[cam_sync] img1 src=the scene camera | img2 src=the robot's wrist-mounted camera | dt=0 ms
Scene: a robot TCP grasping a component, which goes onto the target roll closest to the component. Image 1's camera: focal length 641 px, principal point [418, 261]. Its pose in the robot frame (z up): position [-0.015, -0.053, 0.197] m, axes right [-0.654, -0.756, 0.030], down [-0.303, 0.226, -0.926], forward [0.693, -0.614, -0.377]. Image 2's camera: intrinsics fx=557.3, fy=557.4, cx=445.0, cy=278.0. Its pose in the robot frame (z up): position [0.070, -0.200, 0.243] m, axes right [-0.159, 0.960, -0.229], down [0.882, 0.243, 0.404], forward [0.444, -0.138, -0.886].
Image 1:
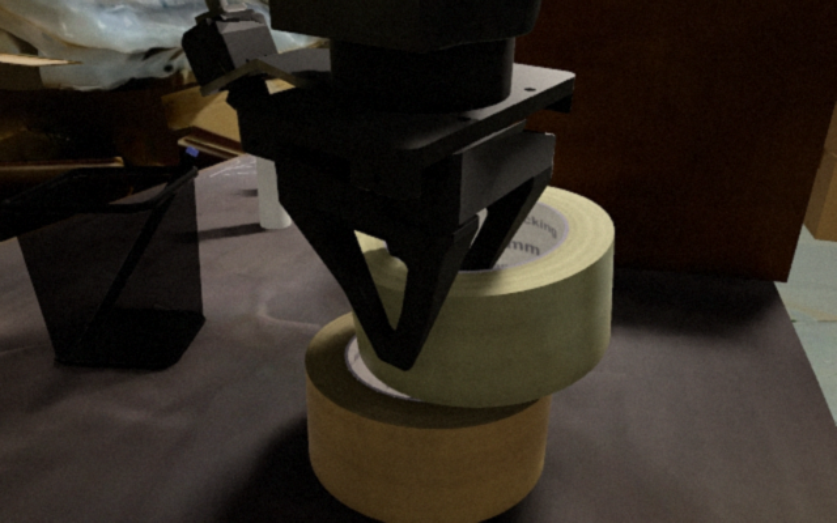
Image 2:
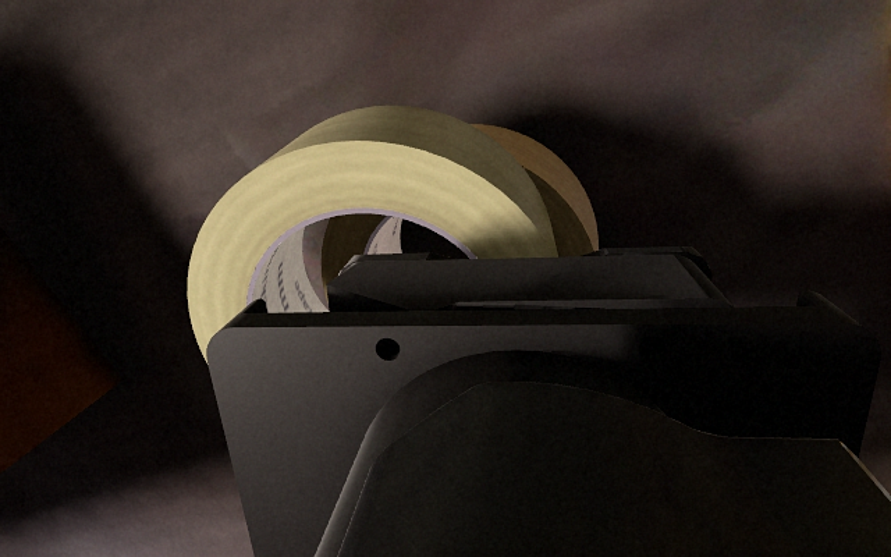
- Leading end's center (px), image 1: [481, 325]
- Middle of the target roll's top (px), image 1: [429, 352]
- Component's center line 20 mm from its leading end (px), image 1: [478, 287]
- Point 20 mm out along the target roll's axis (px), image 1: [431, 313]
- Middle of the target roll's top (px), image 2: [452, 289]
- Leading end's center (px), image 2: [400, 261]
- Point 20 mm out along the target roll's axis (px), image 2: [441, 312]
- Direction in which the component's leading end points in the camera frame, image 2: [0.08, -0.46, 0.89]
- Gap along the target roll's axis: 12.8 mm
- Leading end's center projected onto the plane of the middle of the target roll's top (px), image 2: [410, 249]
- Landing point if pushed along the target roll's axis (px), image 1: [479, 350]
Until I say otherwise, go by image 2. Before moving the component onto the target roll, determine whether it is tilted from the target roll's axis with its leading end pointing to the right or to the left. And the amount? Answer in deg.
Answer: Left, 8.5°
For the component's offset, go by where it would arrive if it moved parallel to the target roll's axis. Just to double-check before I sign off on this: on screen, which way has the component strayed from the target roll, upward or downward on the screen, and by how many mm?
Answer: Upward, 15.4 mm
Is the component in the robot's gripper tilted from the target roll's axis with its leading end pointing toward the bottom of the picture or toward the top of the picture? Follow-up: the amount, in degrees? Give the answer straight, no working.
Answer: Up, 2.8°
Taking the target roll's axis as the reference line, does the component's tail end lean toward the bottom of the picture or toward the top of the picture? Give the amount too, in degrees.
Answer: Down, 2.8°
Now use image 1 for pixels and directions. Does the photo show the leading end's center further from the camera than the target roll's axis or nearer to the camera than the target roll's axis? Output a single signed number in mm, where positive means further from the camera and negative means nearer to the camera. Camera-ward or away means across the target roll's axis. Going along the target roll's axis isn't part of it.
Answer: 5.0
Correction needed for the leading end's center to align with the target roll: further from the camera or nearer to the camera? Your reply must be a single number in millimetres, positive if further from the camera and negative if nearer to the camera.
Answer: -5.0
